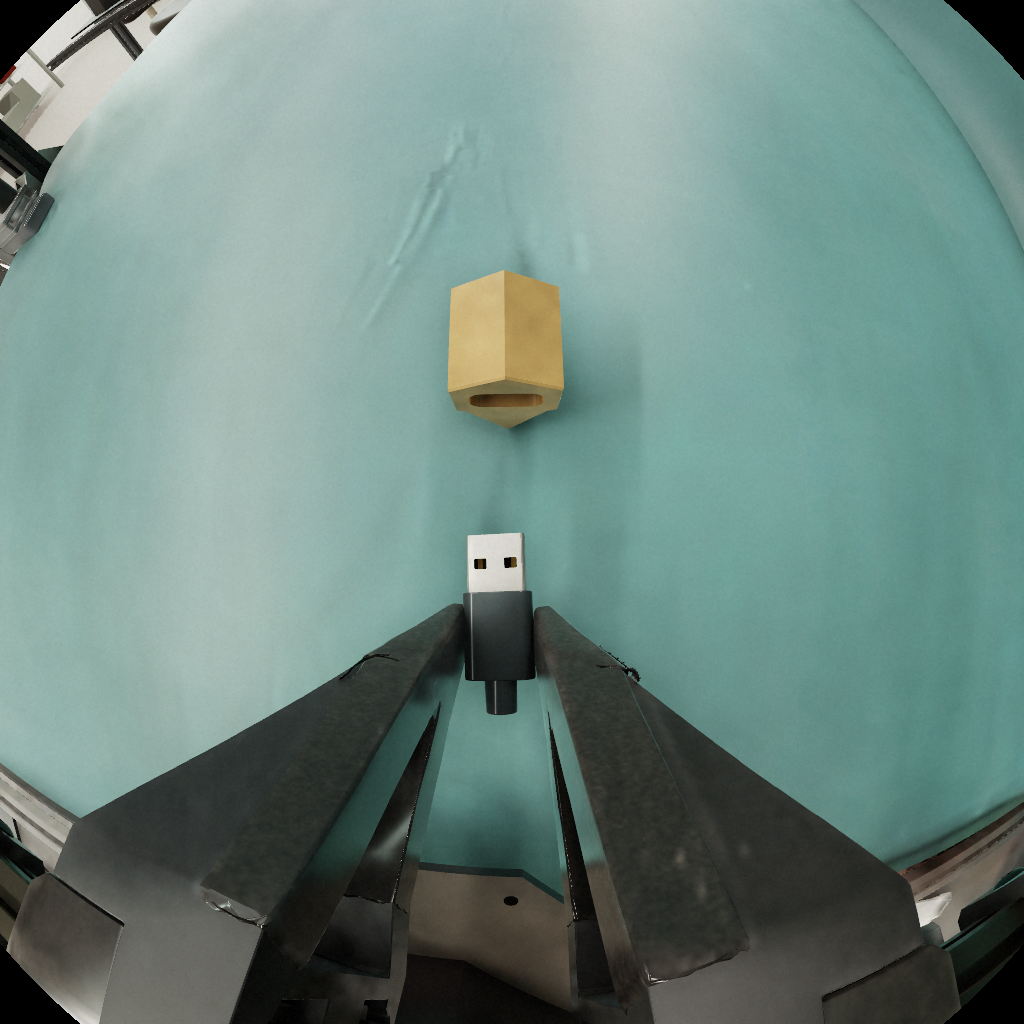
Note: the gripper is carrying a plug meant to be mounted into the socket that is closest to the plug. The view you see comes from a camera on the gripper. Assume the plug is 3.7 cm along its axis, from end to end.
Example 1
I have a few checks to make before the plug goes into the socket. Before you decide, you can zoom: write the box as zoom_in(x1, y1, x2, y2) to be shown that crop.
zoom_in(210, 200, 790, 780)
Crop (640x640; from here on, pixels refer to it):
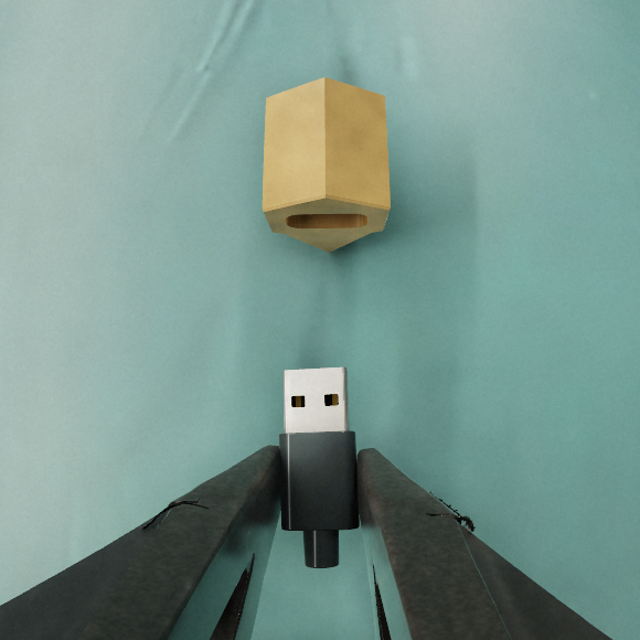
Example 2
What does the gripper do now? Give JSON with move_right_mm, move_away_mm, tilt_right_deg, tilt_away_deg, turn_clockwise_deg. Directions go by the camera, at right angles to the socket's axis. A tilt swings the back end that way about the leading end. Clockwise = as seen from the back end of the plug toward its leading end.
{"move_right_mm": 2.5, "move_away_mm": 5.2, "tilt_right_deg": -1, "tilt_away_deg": 10, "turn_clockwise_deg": 0}
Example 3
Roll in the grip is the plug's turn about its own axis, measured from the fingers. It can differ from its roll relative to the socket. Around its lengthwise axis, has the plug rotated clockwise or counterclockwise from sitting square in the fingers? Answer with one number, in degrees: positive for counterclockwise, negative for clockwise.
4
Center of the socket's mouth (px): [327, 221]
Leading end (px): [315, 370]
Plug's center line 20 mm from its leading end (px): [318, 476]
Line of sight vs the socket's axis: 72°
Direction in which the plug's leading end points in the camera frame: [-0.04, -0.97, 0.24]
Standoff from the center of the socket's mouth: 31 mm
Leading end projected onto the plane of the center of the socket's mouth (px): [314, 213]
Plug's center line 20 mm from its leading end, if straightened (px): [316, 474]
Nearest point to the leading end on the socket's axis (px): [328, 371]
